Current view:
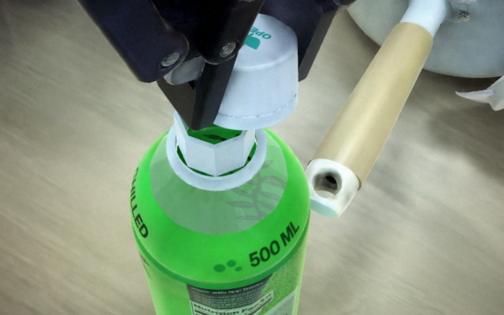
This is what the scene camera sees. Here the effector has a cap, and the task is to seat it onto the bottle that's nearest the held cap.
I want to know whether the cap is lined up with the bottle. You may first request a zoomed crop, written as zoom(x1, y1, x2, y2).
zoom(140, 0, 400, 260)
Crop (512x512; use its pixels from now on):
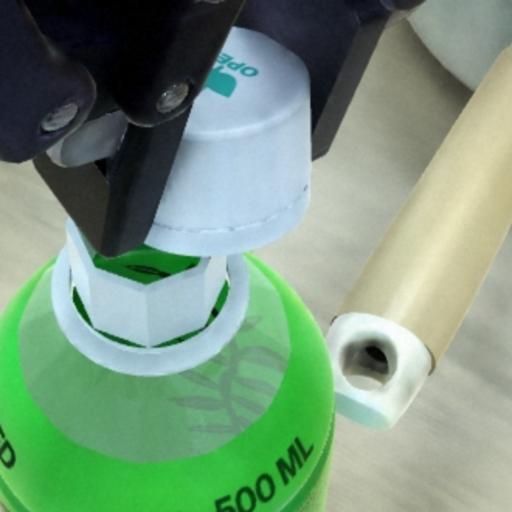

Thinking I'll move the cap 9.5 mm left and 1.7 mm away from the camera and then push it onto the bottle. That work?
No. Swing the cap's upper end 21 degrees toward the camera, pivoting on its lower end. Then make that move, and push it straight on.
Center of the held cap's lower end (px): x=209, y=196
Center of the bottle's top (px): x=146, y=223
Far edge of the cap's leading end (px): x=207, y=139
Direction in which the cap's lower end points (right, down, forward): [0.03, 0.77, 0.64]
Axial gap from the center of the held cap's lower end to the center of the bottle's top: 9.7 mm
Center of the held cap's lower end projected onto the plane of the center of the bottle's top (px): x=208, y=231
